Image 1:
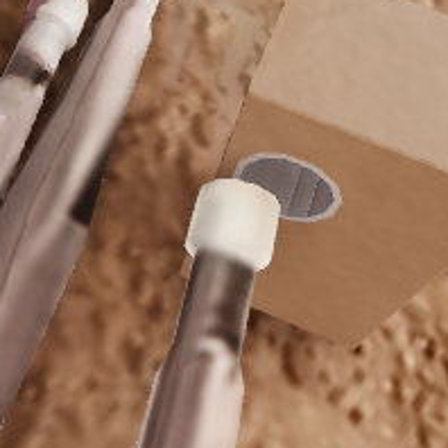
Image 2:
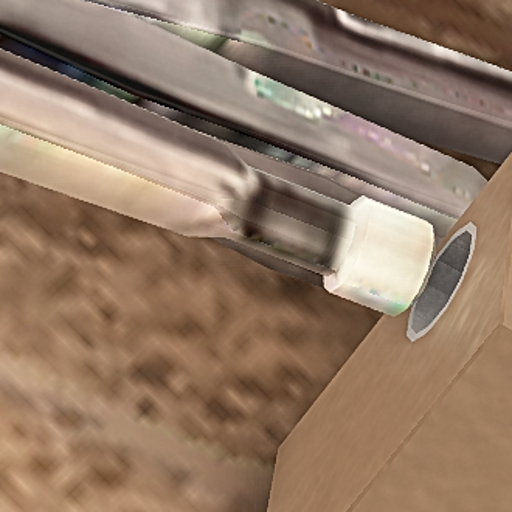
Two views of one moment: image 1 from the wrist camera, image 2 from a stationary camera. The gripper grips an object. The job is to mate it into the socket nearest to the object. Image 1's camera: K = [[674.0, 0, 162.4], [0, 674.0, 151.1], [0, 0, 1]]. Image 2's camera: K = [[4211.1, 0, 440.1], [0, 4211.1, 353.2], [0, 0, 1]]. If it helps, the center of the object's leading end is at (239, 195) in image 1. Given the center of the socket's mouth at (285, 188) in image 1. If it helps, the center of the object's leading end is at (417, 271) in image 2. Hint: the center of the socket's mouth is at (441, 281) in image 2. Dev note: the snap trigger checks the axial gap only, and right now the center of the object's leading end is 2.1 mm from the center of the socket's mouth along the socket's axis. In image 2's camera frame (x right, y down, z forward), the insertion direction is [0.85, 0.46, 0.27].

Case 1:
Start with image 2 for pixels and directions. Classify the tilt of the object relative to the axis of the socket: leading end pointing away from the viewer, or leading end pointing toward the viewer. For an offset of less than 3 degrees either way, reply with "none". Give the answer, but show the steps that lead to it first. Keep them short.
If it were straight, the object would be seen about 75° from end-on
It's seen about 71° from end-on
Its tail end leans 75 - 71 = 4° toward the viewer, so its leading end points away from the viewer
Final answer: Away
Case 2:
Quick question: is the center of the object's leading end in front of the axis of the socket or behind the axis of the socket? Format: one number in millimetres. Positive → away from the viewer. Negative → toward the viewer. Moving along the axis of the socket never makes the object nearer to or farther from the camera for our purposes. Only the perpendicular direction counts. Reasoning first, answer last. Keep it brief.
Image 2: leading end at (417, 271), socket at (441, 281)
Image 1: leading end at (239, 195), socket at (285, 188)
Let g be the gap along the axis, d the offset away from image 2's camera, and s the offset downward in image 2
s ≈ 0.5 mm
In image 2 it looks 5.1 mm out along the axis: 0.97 g + 0.26 d = 5.1
In image 1 it looks -10.1 mm across the axis (right is positive): -0.88 d + 0.47 s = -10.1
Solving: g = 2.1 mm, d = 11.7 mm
Final answer: 11.7
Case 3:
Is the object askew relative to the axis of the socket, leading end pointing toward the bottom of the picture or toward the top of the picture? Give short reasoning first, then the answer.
Leading end at (417, 271)
50 mm back along its center line: (190, 184)
If it were straight, that would be at (200, 153)
The difference has a component of 31.8 px toward the bottom of the picture
At about 5.14 px/mm, that's 31.8 / 5.14 = 6.2 mm
Its tail end leans asin(6.2 / 50) = 7° that way, so its leading end points toward the top of the picture
Final answer: Up
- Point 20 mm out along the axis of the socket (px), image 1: (262, 257)
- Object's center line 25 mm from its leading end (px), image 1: (219, 288)
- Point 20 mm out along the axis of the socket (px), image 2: (354, 234)
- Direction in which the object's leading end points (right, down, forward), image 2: [0.88, 0.33, 0.34]
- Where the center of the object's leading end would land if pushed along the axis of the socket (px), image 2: (427, 276)
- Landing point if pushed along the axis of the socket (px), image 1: (242, 188)
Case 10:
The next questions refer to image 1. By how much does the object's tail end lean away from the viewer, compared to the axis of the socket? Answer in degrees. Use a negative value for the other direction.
4
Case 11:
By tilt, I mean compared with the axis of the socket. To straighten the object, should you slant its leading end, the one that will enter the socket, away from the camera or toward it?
away
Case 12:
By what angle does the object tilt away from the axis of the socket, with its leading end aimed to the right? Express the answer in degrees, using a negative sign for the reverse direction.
-8
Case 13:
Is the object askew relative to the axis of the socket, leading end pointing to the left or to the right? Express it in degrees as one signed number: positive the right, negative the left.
-8
